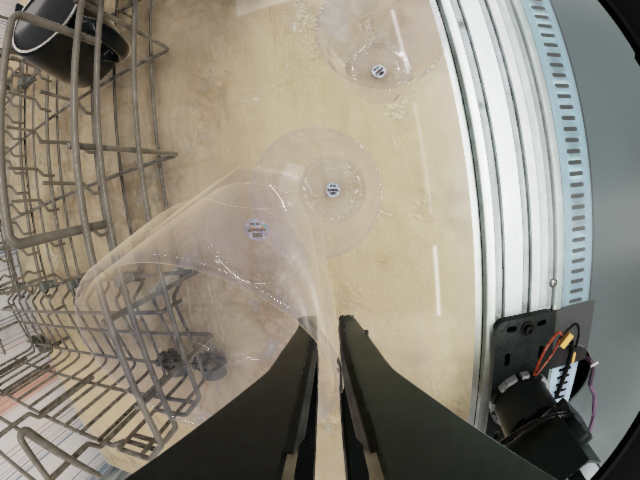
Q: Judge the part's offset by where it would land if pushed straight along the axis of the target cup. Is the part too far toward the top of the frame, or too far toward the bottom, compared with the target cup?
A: Too far toward the bottom
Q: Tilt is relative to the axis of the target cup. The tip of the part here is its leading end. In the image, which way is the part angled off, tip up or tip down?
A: Tip up
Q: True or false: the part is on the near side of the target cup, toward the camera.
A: False
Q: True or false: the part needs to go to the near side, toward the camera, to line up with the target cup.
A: True
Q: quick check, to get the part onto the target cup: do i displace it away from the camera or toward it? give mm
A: toward the camera, 23.9 mm
